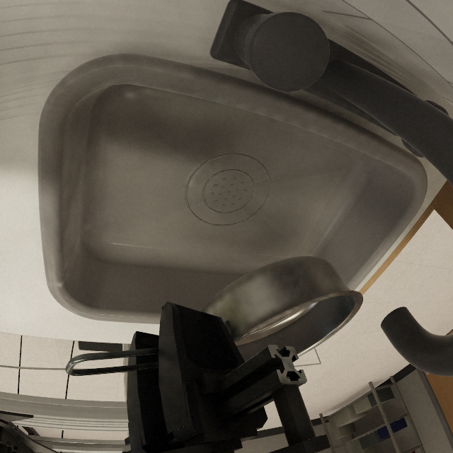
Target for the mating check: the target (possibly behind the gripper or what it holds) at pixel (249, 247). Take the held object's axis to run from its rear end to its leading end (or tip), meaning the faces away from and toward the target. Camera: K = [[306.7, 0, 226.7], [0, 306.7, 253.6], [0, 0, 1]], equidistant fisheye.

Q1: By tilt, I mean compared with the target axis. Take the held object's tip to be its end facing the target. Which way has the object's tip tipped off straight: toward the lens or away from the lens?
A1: Toward the lens, by 9°.

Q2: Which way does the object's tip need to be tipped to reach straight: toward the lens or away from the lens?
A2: Away from the lens, by 9°.

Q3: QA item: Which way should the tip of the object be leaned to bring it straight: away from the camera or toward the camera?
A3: The tip should be leaned 9° away from the camera.

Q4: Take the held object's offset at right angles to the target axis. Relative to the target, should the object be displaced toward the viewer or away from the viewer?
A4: Toward the viewer

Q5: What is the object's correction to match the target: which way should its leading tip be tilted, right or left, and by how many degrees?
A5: Right, 7 degrees

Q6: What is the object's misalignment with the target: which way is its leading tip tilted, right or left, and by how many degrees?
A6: Left, 7 degrees

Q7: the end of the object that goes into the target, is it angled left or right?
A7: left
